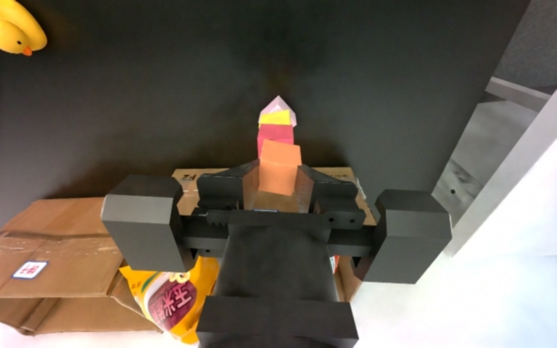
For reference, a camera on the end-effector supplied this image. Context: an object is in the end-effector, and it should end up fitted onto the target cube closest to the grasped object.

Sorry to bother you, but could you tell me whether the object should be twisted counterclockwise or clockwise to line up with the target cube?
Counterclockwise
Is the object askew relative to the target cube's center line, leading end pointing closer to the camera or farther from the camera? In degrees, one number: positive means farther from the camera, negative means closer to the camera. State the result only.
-1
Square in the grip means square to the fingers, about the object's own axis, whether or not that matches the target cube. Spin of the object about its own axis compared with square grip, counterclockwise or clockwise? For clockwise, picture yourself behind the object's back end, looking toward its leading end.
clockwise
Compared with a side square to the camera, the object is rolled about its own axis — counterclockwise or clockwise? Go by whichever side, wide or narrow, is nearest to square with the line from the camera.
clockwise
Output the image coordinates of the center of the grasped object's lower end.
[278, 156]
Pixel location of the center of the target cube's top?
[275, 155]
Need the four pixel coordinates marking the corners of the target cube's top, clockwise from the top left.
[257, 138], [294, 140], [291, 170], [258, 168]
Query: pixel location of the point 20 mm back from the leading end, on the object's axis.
[277, 168]
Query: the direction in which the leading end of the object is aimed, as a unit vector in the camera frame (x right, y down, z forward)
[0.03, -0.65, 0.76]
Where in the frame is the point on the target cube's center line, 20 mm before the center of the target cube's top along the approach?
[274, 167]
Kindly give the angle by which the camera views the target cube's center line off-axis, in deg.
34
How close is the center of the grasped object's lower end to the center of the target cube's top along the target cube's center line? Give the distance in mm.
2 mm
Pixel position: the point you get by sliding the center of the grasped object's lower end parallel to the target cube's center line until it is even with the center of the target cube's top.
[278, 155]
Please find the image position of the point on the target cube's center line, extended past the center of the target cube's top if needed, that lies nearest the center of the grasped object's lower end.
[275, 156]
